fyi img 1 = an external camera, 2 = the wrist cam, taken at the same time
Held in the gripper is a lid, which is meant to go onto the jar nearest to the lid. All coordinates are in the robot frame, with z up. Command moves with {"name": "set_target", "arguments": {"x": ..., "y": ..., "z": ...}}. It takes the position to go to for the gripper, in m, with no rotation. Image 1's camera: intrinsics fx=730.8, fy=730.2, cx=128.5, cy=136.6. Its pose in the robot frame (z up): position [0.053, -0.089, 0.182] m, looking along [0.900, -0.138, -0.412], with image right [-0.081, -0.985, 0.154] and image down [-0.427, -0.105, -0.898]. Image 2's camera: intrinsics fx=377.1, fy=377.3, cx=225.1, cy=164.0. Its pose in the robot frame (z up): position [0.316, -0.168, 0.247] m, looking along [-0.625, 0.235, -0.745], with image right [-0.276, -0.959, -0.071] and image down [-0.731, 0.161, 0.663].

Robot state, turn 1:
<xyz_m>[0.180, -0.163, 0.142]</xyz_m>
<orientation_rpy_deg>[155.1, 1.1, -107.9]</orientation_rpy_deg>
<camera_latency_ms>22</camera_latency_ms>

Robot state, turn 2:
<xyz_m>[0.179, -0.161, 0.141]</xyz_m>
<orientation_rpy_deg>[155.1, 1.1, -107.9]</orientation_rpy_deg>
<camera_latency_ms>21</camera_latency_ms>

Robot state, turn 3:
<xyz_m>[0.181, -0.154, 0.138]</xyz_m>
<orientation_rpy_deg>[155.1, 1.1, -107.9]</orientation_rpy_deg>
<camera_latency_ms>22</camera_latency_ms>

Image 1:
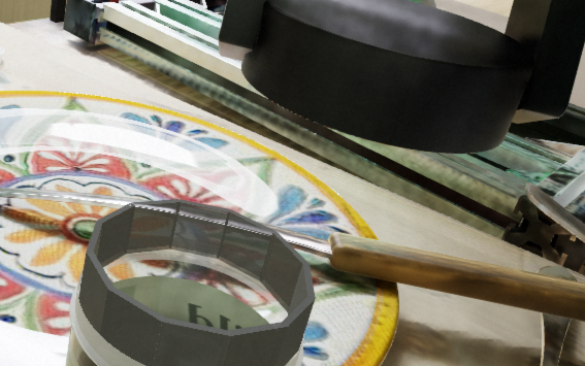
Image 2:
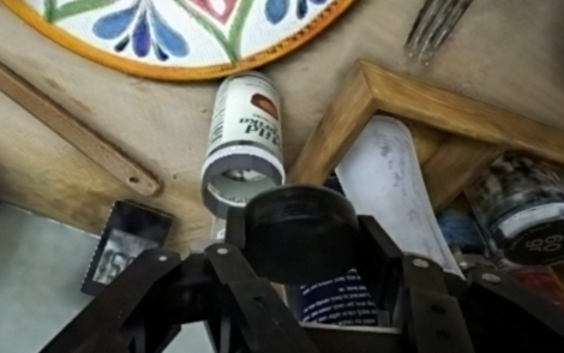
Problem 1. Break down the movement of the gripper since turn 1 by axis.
[0.001, 0.009, -0.004]
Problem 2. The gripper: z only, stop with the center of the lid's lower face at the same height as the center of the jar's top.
{"name": "set_target", "arguments": {"x": 0.181, "y": -0.154, "z": 0.105}}
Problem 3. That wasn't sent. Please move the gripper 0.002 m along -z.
{"name": "set_target", "arguments": {"x": 0.181, "y": -0.154, "z": 0.136}}
